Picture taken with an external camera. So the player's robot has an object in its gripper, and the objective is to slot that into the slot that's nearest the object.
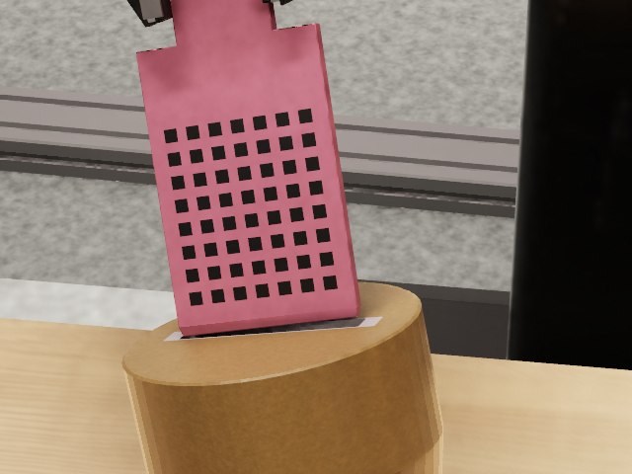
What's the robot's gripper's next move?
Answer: Tilt the object's rear end 2.9° left and 9.1° closer to the camera, pivoting on its leading end. Roll it 6.2° clockwise, as seen from its rear end. Then slide it straight in.
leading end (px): [270, 326]
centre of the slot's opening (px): [271, 329]
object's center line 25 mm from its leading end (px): [257, 243]
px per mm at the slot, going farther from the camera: 0.9
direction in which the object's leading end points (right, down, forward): [0.15, 0.99, 0.07]

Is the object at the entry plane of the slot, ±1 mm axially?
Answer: yes
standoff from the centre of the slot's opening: 0.8 mm
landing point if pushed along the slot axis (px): [271, 328]
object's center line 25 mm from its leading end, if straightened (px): [254, 245]
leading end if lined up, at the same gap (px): [270, 326]
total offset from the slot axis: 0.2 mm
